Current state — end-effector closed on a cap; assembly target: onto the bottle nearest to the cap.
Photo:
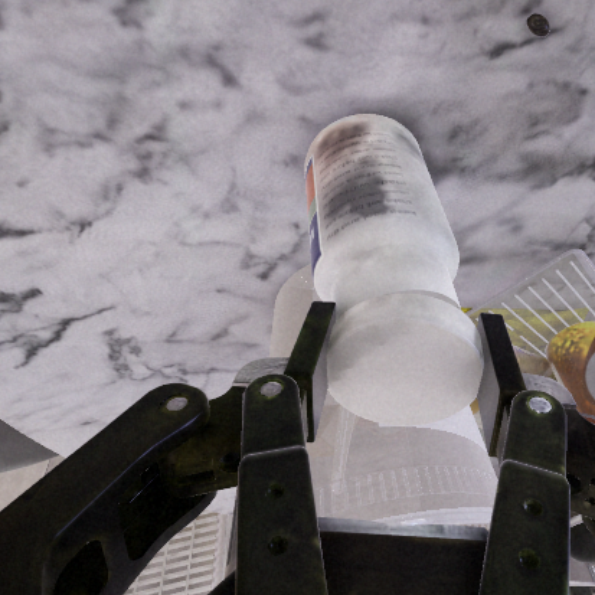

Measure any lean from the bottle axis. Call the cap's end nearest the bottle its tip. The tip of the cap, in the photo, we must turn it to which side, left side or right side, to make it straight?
left
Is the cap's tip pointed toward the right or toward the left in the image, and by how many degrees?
Toward the right, 10°
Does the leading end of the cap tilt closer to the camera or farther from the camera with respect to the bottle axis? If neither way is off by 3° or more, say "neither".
Farther
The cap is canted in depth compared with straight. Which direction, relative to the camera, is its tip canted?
Away from the camera
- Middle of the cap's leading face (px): (404, 350)
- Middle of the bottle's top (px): (400, 332)
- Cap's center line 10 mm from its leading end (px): (403, 376)
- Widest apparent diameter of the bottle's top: 129 px
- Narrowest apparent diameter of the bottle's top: 73 px
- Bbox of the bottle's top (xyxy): [335, 290, 462, 367]
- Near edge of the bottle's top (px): (392, 292)
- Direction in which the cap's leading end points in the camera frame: [0.02, -0.57, 0.82]
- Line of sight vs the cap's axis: 48°
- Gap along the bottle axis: 7 mm
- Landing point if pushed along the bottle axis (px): (400, 331)
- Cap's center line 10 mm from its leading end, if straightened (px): (410, 379)
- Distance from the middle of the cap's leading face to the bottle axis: 1 mm
